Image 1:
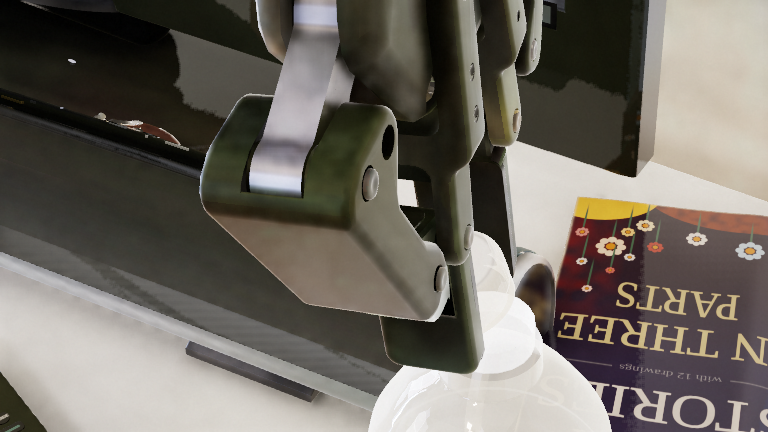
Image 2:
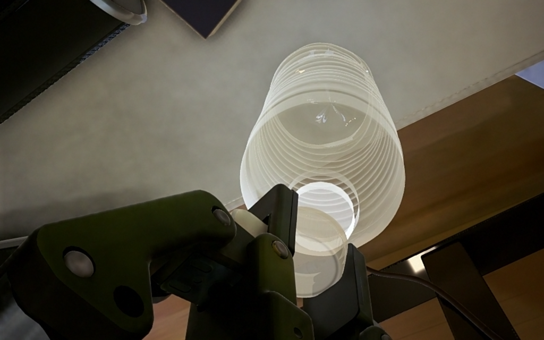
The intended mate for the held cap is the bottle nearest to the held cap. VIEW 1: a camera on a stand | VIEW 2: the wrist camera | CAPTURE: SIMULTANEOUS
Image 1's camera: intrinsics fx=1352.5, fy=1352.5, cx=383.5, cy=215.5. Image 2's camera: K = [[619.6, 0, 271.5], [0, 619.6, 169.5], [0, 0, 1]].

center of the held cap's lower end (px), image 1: [457, 301]
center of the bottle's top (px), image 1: [488, 321]
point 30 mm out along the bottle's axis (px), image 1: [487, 221]
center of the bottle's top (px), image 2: [320, 220]
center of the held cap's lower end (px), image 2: [303, 242]
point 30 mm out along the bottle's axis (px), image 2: [319, 264]
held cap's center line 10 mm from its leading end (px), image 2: [299, 262]
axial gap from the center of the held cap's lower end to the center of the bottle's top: 4.8 mm
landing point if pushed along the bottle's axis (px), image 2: [304, 236]
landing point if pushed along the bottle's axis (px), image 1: [457, 316]

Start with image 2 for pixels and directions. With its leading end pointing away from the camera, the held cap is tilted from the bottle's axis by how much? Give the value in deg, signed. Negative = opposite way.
-12

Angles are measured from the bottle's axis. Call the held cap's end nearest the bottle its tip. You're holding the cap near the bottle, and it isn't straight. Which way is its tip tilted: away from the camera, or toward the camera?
toward

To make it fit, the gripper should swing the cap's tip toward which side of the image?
Left

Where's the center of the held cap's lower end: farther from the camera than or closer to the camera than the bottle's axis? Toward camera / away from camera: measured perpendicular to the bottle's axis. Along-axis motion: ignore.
farther

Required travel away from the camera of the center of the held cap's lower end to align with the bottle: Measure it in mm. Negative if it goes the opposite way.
-5.8

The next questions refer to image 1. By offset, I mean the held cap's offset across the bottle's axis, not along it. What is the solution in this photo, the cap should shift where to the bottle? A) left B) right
B

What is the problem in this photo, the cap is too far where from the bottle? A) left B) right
A
